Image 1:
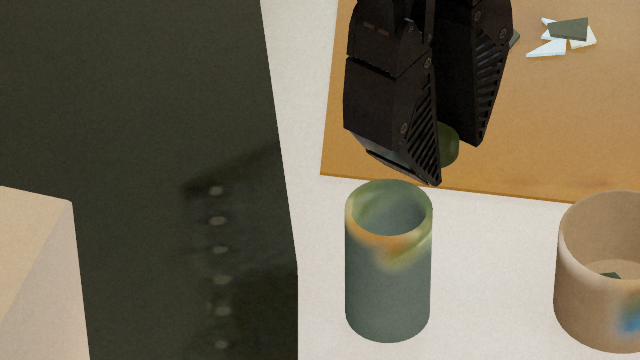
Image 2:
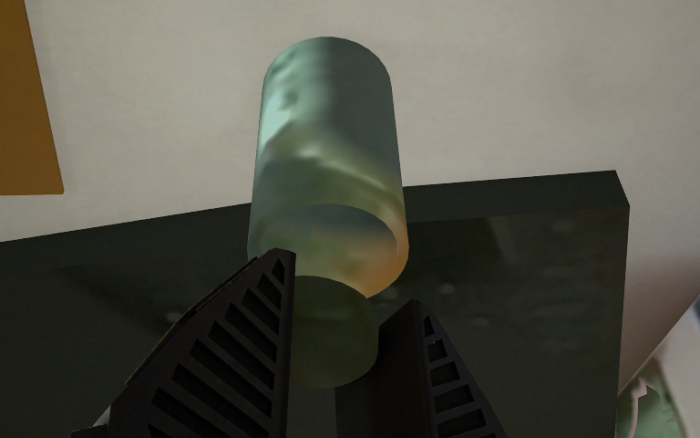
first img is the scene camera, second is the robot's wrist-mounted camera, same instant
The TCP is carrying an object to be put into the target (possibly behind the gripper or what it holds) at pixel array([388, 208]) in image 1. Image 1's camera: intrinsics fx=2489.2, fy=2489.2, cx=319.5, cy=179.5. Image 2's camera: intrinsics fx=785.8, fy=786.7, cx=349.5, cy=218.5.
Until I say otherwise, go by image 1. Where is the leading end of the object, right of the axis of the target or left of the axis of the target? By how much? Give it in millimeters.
right, 16.2 mm
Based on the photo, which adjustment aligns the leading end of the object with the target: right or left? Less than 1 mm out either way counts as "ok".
left
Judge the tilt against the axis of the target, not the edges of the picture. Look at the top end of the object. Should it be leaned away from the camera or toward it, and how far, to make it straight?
Toward the camera, 5 degrees
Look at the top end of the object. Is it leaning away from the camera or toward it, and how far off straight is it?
Away from the camera, 5 degrees
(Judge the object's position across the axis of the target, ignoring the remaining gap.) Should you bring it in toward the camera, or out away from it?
In toward the camera
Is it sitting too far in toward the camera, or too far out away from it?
Too far out away from it
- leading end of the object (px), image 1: [427, 151]
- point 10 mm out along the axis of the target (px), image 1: [388, 192]
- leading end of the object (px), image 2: [311, 320]
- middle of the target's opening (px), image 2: [328, 254]
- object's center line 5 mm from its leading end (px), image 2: [308, 341]
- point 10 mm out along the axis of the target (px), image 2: [328, 287]
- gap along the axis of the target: 32.2 mm
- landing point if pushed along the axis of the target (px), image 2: [313, 205]
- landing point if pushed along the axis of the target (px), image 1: [426, 205]
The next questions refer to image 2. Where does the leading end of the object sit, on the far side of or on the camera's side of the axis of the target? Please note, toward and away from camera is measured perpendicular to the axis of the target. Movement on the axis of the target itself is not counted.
camera's side
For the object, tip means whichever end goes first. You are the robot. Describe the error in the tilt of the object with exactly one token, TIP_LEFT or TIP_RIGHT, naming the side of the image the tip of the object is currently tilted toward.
TIP_RIGHT
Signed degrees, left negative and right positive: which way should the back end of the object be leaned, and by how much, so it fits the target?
+5°
